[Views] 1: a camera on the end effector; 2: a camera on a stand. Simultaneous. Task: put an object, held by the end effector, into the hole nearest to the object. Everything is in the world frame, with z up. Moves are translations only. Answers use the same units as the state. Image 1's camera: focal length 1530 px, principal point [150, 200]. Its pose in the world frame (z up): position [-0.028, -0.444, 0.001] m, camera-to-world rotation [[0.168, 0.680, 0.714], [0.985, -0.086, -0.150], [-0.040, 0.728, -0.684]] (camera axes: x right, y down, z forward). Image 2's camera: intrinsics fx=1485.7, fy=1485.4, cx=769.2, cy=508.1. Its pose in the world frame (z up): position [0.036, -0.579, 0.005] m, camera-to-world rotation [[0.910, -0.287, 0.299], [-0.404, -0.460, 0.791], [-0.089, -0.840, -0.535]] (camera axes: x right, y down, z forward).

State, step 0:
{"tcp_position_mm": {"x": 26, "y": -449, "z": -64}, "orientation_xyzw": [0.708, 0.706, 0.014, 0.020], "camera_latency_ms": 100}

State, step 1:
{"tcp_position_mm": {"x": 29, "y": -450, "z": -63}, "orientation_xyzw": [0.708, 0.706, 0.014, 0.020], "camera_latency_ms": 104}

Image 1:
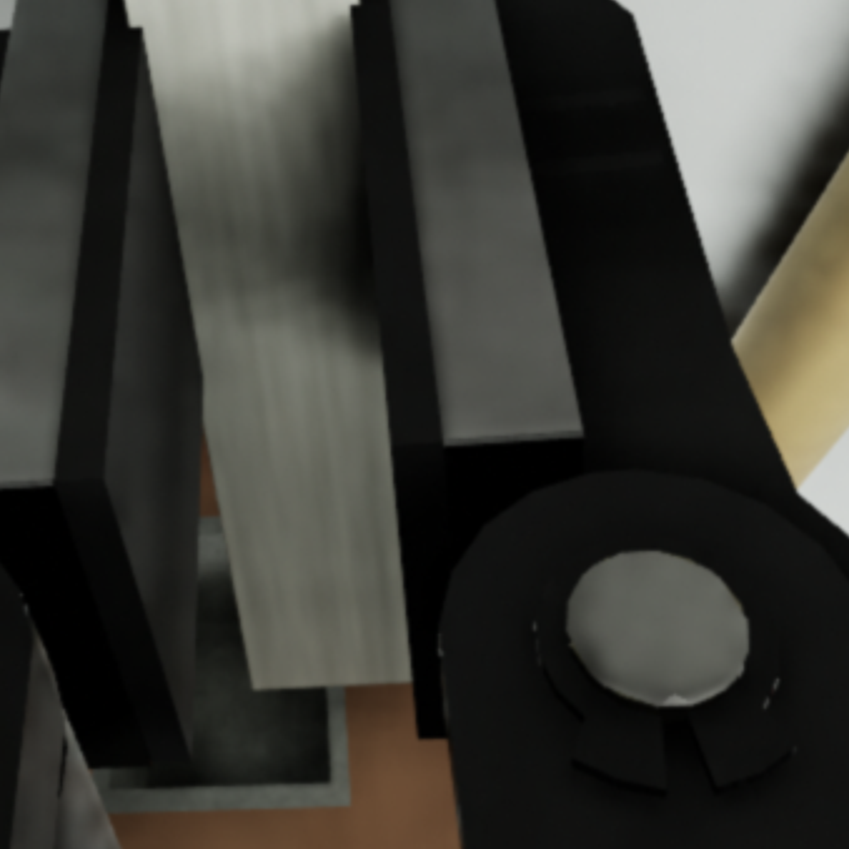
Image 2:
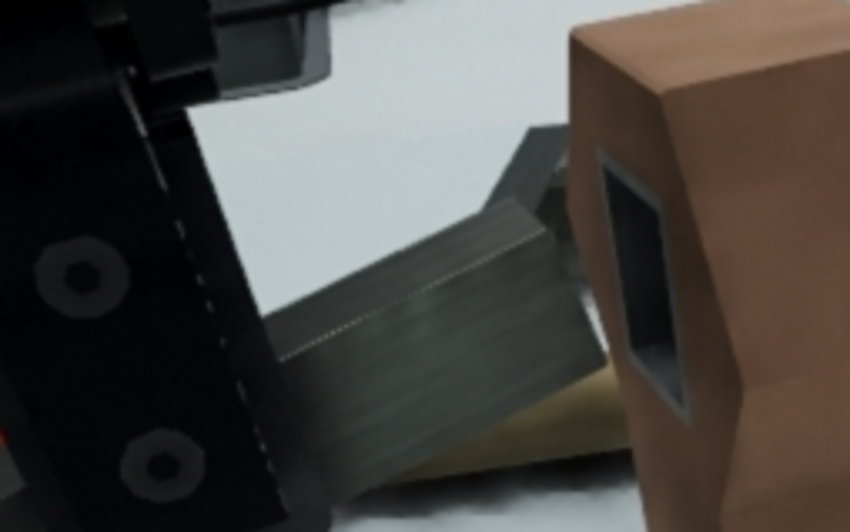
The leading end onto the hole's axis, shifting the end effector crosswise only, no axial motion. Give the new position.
{"x": 29, "y": -459, "z": -62}
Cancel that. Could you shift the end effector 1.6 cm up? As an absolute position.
{"x": 29, "y": -450, "z": -47}
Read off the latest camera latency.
104 ms
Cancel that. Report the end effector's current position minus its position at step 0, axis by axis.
{"x": 3, "y": -1, "z": 1}
